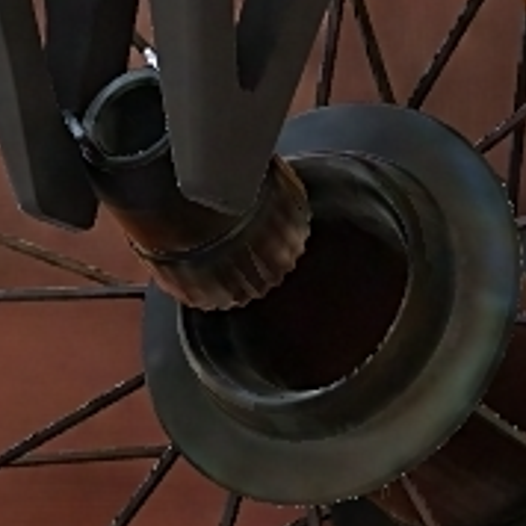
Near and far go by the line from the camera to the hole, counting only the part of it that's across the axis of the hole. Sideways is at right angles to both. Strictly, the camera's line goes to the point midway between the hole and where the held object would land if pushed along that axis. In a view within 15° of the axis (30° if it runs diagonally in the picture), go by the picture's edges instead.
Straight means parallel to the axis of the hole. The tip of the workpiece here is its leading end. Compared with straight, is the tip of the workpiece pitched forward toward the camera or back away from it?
The tip is pitched forward toward the camera.
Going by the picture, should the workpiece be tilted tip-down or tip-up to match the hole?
tip-up
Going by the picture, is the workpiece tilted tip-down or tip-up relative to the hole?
tip-down
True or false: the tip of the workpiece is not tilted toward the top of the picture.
True
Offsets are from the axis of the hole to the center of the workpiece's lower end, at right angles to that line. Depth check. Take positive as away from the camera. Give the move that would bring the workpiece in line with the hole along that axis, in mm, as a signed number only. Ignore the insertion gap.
-5.3
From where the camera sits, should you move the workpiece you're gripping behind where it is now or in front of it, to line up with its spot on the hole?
In front
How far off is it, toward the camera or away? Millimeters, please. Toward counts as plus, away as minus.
-5.3 mm
